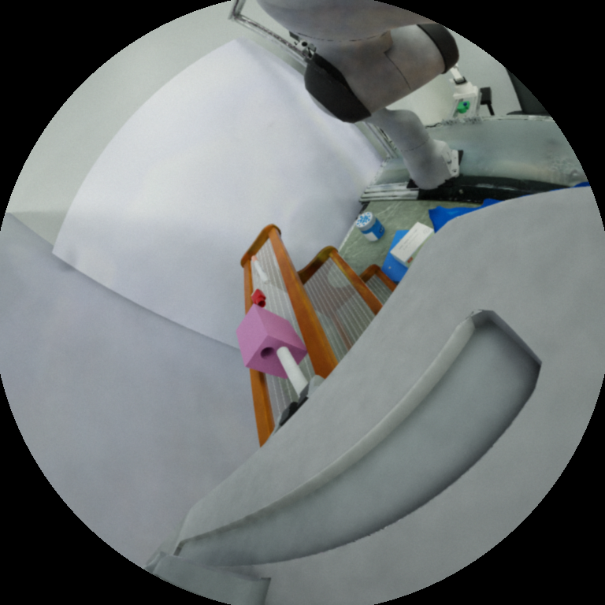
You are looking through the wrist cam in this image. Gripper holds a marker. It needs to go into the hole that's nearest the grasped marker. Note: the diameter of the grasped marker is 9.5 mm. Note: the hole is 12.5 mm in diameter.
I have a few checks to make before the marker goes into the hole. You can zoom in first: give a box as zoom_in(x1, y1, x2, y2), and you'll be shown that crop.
zoom_in(230, 300, 330, 400)
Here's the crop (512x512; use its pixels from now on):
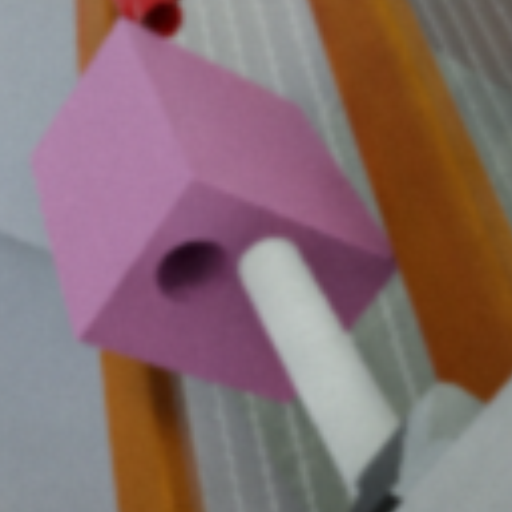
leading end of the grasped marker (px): (268,263)
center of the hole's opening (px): (194,272)
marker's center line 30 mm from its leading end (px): (342,398)
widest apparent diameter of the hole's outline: 79 px
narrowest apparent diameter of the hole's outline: 59 px
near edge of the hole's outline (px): (180,244)
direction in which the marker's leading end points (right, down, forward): [-0.39, -0.42, 0.82]
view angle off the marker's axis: 43°
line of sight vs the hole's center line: 42°
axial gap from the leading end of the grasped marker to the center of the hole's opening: 7 mm
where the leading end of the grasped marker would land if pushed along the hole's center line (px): (255,237)
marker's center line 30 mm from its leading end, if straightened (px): (340,399)
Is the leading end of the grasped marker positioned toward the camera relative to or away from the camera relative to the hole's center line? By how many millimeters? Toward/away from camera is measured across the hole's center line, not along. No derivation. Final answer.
toward, 1 mm
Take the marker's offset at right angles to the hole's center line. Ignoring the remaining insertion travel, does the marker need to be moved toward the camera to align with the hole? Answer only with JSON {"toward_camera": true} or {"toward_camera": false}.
{"toward_camera": false}
